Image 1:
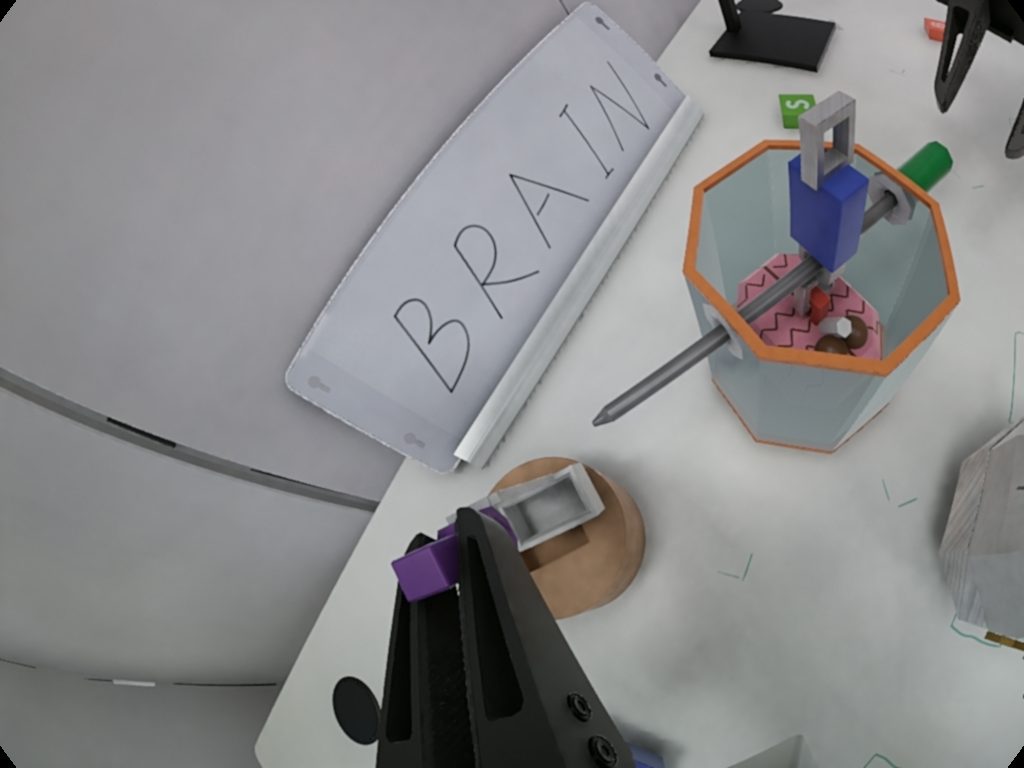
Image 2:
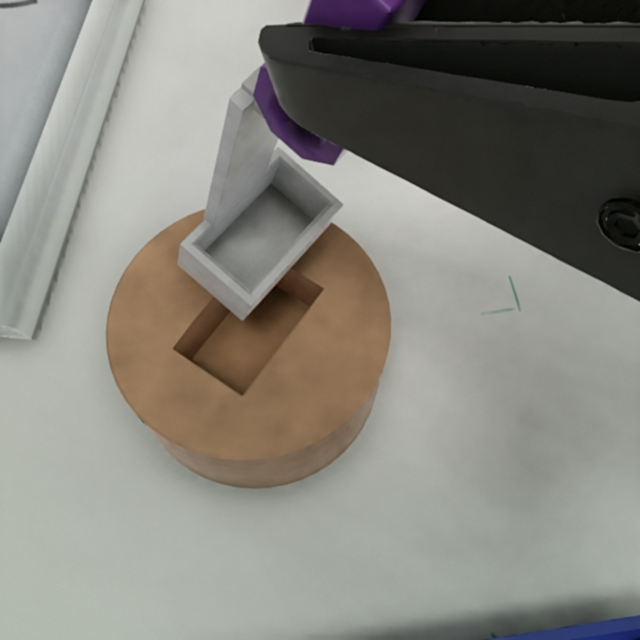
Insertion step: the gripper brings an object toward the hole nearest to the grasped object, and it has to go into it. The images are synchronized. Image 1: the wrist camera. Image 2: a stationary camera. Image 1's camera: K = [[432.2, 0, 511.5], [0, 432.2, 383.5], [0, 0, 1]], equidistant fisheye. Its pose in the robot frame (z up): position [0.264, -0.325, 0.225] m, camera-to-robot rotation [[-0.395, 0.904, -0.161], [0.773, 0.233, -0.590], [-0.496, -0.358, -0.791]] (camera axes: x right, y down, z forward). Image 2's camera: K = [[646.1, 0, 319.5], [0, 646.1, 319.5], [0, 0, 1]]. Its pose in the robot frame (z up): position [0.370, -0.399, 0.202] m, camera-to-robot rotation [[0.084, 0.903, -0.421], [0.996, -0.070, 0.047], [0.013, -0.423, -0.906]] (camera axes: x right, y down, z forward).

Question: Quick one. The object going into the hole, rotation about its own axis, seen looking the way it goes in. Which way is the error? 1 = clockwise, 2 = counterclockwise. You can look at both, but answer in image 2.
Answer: 1
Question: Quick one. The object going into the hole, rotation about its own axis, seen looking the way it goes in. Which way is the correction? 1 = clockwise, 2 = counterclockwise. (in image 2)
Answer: 2
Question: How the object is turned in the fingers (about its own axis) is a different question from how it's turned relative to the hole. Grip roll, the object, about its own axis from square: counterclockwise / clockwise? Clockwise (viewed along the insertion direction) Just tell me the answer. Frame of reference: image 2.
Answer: clockwise
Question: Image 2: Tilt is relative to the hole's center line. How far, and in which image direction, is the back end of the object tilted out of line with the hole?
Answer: 11° to the right
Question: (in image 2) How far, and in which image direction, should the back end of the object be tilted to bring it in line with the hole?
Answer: 11° to the left
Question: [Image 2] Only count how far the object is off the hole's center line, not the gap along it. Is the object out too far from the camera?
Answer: Yes
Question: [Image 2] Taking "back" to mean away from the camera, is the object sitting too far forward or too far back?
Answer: too far back
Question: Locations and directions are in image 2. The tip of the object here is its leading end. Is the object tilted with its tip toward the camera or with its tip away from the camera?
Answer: It's tilted 14° with its tip away from the camera.
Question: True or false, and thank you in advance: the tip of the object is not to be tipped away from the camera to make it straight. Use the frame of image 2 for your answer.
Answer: True
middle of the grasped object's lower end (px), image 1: [556, 504]
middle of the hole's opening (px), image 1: [544, 537]
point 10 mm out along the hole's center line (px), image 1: [534, 536]
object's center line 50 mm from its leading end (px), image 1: [512, 527]
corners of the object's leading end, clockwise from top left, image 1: [510, 499], [580, 461], [605, 508], [532, 543]
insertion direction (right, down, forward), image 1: [0.50, 0.36, 0.79]
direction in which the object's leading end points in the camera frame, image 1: [0.39, 0.10, 0.92]
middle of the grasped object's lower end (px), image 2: [255, 244]
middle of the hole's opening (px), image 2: [249, 317]
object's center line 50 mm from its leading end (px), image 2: [293, 161]
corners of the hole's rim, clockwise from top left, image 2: [255, 246], [324, 288], [242, 396], [170, 347]
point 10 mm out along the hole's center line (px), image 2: [246, 301]
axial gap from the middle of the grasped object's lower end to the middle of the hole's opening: 10 mm
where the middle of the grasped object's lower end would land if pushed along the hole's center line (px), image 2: [258, 262]
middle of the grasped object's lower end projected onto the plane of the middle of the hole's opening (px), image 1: [564, 506]
